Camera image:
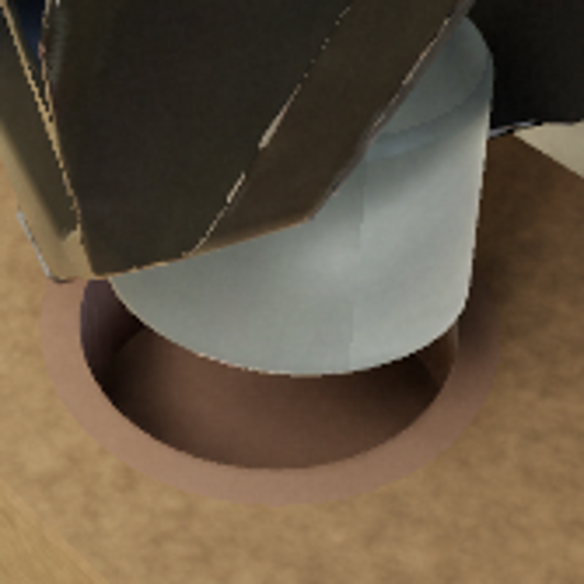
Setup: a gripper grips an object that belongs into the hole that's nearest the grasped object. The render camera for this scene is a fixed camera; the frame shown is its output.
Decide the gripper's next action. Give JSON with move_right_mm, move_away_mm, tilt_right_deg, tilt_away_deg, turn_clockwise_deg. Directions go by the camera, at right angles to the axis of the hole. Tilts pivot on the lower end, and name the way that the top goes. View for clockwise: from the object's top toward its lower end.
{"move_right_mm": -1.2, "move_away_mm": 1.3, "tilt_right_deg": -4, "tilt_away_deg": -12, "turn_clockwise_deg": 0}

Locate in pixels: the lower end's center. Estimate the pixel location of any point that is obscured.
(282, 267)

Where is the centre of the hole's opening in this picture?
(264, 319)

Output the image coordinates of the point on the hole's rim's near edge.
(267, 470)

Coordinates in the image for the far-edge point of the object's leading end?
(277, 167)

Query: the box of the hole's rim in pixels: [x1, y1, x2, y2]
[80, 187, 457, 469]

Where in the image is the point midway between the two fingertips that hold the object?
(239, 181)

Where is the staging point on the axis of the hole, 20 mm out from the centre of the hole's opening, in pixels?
(258, 94)

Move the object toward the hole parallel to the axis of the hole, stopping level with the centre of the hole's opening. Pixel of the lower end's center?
(283, 335)

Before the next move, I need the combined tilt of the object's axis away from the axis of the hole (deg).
12 degrees
